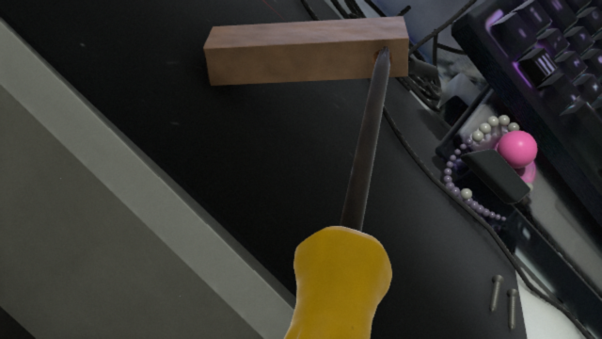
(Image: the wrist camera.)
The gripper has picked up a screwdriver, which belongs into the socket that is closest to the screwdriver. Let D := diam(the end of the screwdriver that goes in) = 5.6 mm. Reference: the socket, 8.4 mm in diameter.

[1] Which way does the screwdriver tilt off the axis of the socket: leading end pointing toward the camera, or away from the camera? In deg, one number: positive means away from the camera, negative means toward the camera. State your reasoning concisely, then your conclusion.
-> Leading end at x=386, y=47
50 mm back along its center line: x=371, y=119
If it were straight, that would be at x=396, y=107
The difference has a component of 8.3 px away from the camera
At about 2.6 px/mm, that's 8.3 / 2.6 = 3.2 mm
Its rear end leans asin(3.2 / 50) = 4° that way, so its leading end points toward the camera
Final answer: -4
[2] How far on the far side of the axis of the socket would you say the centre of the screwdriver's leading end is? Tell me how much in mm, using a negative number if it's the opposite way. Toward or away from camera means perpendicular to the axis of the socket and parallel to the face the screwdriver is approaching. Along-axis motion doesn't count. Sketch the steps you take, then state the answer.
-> Leading end at x=386, y=47, socket at x=382, y=59
Gap along the axis ≈ 0.6 mm
Pushed straight in, it lands at x=385, y=46
Its miss has a component of 11.3 px toward the camera
Scale that way ≈ 2.29 px/mm
Offset = 11.3 / 2.29 = 4.9 mm
Final answer: -4.9
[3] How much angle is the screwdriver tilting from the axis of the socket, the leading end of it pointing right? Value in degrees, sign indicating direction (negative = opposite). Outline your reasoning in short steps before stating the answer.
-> Leading end at x=386, y=47
50 mm back along its center line: x=371, y=119
If it were straight, that would be at x=396, y=107
The difference has a component of 26.9 px left
At about 3.02 px/mm, that's 26.9 / 3.02 = 8.9 mm
Its rear end leans asin(8.9 / 50) = 10° that way, so its leading end points right
Final answer: 10
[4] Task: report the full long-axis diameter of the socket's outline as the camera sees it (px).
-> 21 px
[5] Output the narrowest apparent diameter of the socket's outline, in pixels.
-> 19 px
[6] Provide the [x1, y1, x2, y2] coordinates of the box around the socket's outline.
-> [372, 49, 392, 68]
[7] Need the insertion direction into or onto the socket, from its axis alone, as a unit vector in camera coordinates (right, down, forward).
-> [0.05, -0.57, 0.82]
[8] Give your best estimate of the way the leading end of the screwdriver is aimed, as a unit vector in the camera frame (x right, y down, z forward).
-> [0.20, -0.64, 0.74]
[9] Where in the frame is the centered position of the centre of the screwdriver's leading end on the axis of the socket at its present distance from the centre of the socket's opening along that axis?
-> x=382, y=59
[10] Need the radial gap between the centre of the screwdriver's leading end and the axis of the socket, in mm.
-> 5.4 mm
